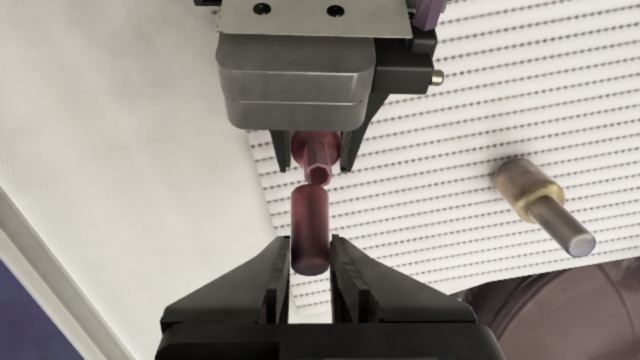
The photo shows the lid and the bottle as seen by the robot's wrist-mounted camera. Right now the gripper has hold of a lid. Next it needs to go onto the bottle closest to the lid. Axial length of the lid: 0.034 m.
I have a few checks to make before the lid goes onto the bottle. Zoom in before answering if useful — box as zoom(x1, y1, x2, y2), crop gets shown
zoom(220, 120, 380, 280)
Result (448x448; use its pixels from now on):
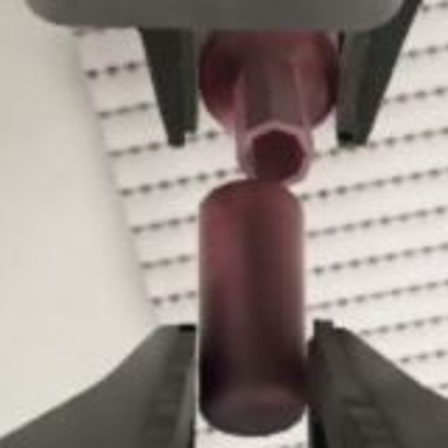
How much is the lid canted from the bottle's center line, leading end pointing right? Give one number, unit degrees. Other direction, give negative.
2
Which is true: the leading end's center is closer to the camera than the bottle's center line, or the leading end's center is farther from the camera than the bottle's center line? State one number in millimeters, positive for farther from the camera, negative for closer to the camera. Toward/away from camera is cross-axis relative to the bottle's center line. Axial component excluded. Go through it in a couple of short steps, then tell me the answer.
Leading end at (250, 210), bottle at (275, 156)
Gap along the axis ≈ 14.4 mm
Pushed straight on, it lands at (249, 168)
Its miss has a component of 10.7 px farther from the camera
Scale that way ≈ 5.76 px/mm
Offset = 10.7 / 5.76 = 1.9 mm
So: 1.9
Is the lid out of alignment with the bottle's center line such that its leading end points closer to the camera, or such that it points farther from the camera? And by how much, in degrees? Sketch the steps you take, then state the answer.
If it were straight, the lid would be seen about 27° from end-on
It's seen about 53° from end-on
Its back end leans 53 - 27 = 26° farther from the camera, so its leading end points closer to the camera
So: 26° closer
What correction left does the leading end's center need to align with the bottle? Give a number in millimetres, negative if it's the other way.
-4.2
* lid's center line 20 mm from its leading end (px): (252, 326)
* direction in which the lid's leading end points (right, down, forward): [-0.02, -0.78, 0.63]
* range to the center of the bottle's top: 20.1 cm
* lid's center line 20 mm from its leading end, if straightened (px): (253, 278)
